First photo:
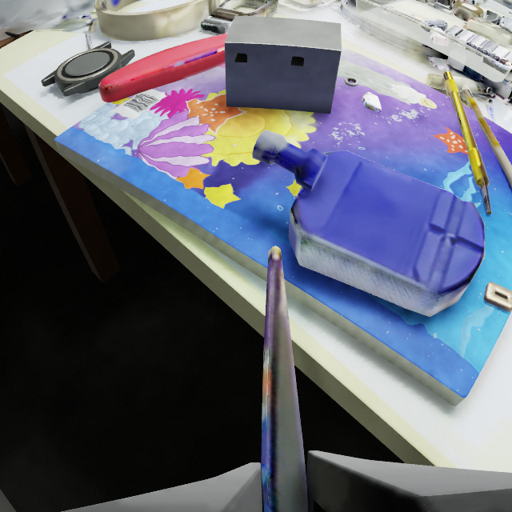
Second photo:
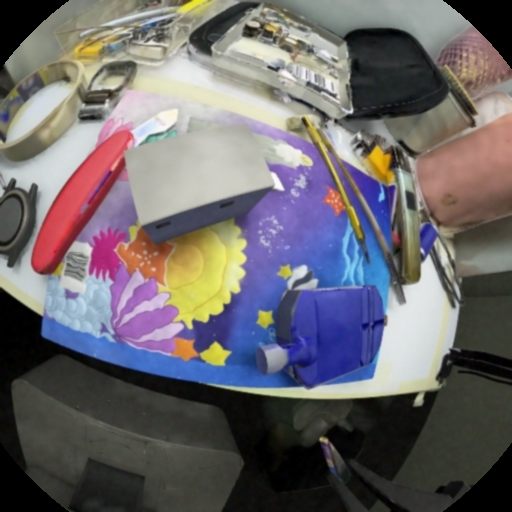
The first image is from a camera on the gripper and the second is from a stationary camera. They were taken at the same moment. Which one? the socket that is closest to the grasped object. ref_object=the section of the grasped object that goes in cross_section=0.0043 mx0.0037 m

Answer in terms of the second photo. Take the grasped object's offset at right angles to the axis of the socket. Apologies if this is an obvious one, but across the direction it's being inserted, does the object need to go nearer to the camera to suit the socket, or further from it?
further

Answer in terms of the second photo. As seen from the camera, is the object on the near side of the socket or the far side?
near

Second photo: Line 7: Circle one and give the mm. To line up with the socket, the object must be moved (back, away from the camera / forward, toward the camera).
Back, away from the camera, 6.7 mm

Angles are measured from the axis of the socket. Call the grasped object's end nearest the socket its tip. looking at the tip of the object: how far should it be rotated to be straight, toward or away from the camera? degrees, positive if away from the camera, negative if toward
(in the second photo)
+15°

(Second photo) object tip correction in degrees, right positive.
3

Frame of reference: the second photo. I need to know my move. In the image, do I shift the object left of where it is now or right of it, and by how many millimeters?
Left of it, 1.6 mm

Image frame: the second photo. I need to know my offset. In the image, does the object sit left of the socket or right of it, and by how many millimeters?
Right of it, 1.6 mm

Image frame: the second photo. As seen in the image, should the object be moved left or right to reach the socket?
Left
